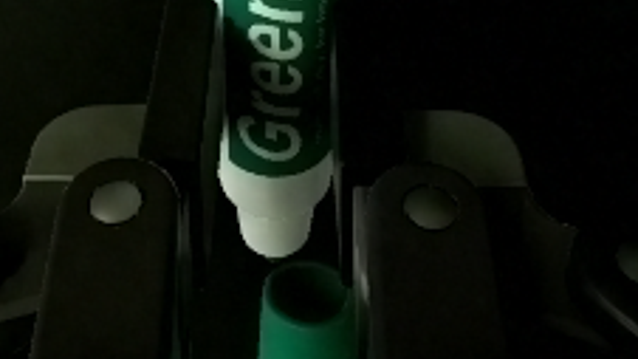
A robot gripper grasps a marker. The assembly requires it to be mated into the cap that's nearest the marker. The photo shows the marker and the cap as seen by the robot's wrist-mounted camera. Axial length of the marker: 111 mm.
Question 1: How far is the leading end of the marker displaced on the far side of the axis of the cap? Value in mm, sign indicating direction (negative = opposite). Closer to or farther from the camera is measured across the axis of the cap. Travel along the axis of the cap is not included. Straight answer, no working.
0

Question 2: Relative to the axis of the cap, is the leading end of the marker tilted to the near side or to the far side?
far side

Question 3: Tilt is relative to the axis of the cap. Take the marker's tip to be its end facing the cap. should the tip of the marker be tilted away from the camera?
no
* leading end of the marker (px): [275, 253]
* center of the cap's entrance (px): [309, 291]
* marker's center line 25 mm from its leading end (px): [275, 155]
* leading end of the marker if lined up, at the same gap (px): [309, 255]
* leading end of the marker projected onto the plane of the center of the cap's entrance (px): [275, 289]
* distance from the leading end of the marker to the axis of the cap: 6 mm
